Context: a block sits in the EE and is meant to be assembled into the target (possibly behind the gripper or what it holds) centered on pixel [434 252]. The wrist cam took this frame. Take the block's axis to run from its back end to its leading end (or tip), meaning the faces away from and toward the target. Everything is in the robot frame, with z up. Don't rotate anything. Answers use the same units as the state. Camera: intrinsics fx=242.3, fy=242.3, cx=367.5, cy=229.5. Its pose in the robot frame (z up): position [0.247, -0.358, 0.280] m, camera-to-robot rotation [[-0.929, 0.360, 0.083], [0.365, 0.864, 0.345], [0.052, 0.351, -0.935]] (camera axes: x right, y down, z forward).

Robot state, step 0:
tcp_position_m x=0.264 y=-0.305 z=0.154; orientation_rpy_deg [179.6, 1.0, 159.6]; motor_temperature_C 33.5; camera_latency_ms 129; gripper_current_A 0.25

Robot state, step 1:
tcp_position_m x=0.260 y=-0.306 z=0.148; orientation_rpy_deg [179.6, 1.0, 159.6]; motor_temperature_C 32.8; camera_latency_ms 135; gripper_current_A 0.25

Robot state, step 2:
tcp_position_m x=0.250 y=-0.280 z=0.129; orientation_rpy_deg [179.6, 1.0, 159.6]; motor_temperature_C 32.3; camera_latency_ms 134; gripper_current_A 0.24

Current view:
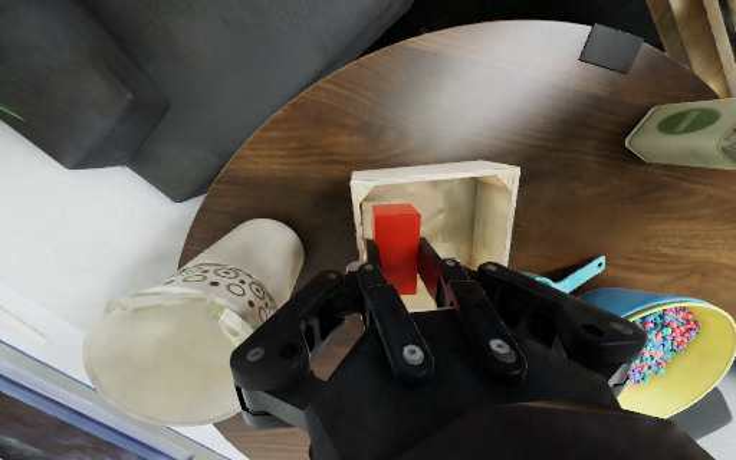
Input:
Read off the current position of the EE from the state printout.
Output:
x=0.250 y=-0.280 z=0.129
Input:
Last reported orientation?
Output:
[179.6, 1.0, 159.6]
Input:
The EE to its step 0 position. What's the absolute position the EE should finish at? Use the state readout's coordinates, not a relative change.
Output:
x=0.264 y=-0.305 z=0.154
